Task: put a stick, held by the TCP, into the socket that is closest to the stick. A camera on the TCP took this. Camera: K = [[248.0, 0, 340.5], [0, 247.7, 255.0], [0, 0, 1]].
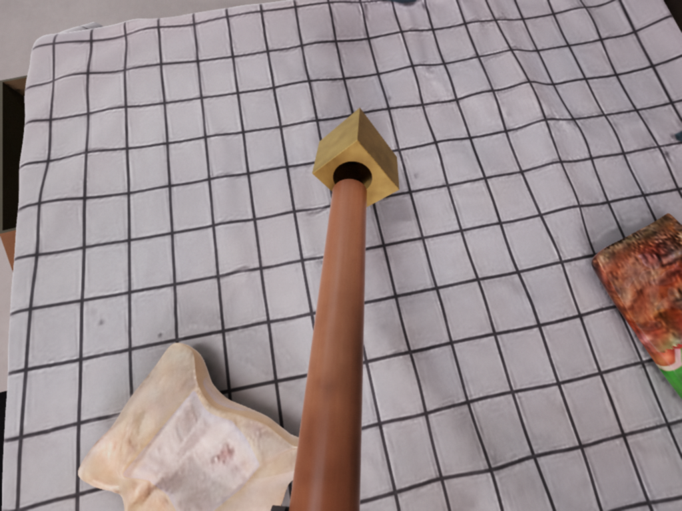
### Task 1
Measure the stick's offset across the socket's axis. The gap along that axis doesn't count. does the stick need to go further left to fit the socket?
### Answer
no
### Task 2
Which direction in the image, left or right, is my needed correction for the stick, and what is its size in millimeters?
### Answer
Right, 1.2 mm
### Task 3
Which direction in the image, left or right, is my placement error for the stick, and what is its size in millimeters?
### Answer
Left, 1.2 mm
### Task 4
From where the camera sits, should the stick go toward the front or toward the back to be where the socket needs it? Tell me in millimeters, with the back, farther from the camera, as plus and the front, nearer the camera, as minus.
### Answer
-10.2 mm
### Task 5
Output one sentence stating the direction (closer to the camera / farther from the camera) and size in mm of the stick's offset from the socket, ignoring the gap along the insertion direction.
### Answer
The stick is 10.2 mm farther from the camera.
